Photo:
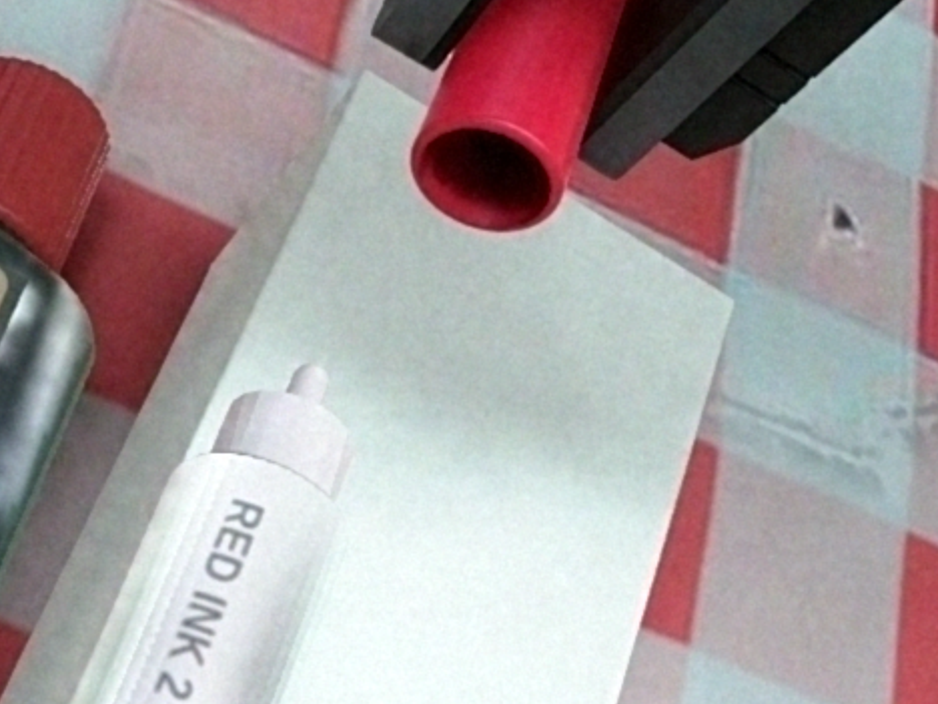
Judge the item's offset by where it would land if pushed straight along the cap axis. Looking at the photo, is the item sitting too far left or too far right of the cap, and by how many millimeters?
Too far left, 7 mm
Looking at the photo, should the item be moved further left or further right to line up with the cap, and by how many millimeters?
Further right, 7 mm
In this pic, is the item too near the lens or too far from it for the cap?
Too near
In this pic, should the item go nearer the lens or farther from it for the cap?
Farther
